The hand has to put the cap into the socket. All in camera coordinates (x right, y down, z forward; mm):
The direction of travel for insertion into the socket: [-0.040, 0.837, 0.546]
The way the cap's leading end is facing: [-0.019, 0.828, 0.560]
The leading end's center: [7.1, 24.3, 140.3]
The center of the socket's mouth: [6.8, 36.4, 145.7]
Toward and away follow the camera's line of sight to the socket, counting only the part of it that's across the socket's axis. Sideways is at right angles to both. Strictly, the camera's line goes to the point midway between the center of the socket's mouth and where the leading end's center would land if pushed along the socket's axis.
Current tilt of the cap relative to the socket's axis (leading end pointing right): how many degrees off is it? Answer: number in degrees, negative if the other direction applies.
+1

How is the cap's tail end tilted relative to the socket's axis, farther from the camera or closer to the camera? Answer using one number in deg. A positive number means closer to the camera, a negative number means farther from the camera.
+1

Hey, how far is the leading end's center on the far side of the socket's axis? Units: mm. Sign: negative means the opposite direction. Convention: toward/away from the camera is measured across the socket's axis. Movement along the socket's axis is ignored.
+2
